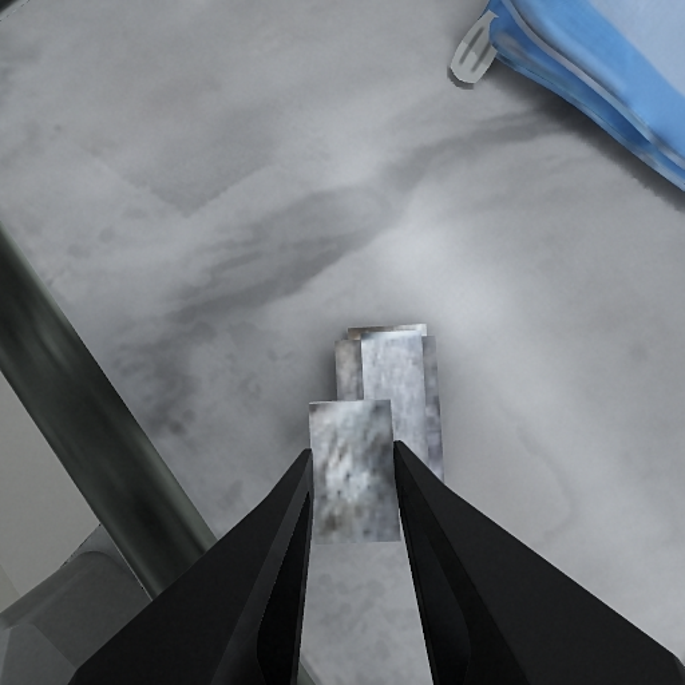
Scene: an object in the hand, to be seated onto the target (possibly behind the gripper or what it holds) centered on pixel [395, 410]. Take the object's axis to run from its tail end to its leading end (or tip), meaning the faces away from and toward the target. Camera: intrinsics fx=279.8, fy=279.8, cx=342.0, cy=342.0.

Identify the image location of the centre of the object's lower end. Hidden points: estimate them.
(353, 466)

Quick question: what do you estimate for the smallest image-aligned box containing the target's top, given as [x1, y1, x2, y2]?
[360, 329, 431, 493]

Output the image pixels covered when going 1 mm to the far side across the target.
2.2

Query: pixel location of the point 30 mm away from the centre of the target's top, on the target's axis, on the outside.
(408, 427)

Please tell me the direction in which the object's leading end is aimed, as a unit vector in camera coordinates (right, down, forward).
[0.03, 0.09, 1.00]

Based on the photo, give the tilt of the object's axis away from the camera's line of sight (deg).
18.5 degrees

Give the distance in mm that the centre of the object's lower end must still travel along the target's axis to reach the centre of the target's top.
Unclear from nearly end-on: about 14 to 28 mm. A look from the side would settle it.

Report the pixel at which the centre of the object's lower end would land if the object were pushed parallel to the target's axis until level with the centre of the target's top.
(352, 450)

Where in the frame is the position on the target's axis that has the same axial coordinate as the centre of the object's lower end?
(402, 419)

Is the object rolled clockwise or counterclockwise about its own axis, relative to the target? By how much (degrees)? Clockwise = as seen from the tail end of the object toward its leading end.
Counterclockwise, 0.7 degrees

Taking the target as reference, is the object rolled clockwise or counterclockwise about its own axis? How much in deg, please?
Counterclockwise, 0.7 degrees

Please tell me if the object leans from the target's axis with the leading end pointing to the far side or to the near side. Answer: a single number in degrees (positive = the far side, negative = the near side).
3.0

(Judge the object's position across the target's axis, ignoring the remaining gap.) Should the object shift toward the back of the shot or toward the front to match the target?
Toward the front

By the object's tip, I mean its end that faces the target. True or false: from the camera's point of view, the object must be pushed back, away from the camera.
False
